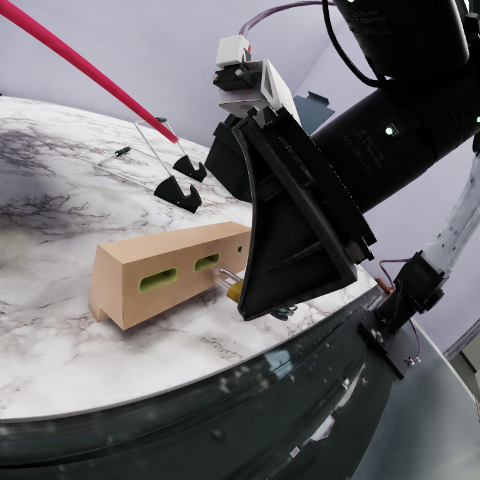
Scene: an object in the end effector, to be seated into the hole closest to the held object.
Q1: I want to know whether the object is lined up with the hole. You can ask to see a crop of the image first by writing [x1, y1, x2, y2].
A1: [170, 200, 330, 360]
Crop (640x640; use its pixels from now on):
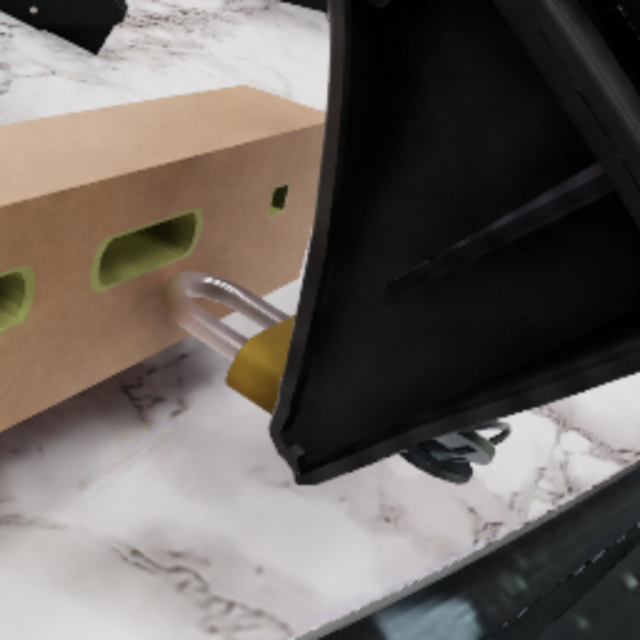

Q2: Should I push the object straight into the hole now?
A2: No. Tilt the object's tail end 7° toward the top of the picture and 8° nearer to the camera, pivoting on its leading end. Turn it 8° anticlockwise, as seen from its tail end. Shift the object 3.6 mm toward the top of the picture and 12.2 mm nearer to the camera. Then slide it straight in.

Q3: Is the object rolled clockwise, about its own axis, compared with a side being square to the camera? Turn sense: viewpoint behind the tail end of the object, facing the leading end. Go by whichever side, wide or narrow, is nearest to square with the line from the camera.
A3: no

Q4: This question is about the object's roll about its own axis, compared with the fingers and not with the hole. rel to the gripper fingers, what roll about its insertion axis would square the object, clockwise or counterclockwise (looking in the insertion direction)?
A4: counterclockwise

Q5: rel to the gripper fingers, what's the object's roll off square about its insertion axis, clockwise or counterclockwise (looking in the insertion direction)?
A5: clockwise

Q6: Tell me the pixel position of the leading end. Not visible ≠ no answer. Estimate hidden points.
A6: (171, 278)

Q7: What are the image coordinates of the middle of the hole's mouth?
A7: (150, 247)

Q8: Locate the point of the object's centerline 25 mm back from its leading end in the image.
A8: (274, 344)

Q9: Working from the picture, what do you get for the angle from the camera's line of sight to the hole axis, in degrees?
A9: 59

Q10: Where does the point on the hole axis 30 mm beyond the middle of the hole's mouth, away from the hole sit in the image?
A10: (284, 310)

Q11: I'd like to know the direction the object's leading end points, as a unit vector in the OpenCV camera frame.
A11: [-0.82, -0.47, 0.33]

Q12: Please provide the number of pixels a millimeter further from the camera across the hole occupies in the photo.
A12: 2.7

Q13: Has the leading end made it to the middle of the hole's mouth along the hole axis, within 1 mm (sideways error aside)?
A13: yes

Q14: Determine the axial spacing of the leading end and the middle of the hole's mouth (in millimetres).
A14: 0.2

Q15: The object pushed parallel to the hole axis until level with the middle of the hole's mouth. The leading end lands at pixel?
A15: (170, 278)

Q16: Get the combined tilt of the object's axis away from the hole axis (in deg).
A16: 10
